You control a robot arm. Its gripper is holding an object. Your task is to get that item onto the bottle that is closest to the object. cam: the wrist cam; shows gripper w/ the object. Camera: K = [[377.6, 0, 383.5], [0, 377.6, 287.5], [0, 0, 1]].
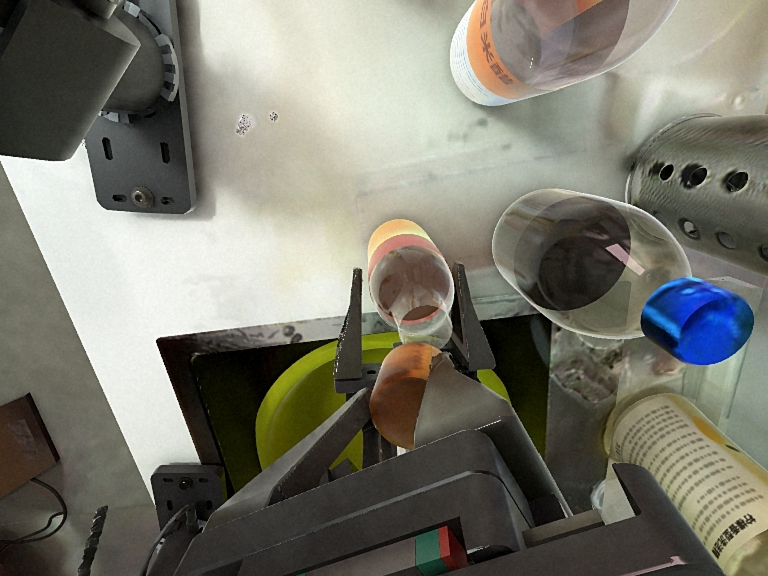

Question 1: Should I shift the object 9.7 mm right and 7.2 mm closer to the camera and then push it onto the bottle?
No. Tilt the object's rear end 9 degrees right and 10 degrees farther from the camera, pivoting on its leading end. Then make that move, and guide it straight on.
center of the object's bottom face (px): [416, 377]
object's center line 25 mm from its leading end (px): [412, 408]
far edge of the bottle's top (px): [431, 352]
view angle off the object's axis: 27 degrees
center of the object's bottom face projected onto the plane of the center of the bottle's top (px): [410, 347]
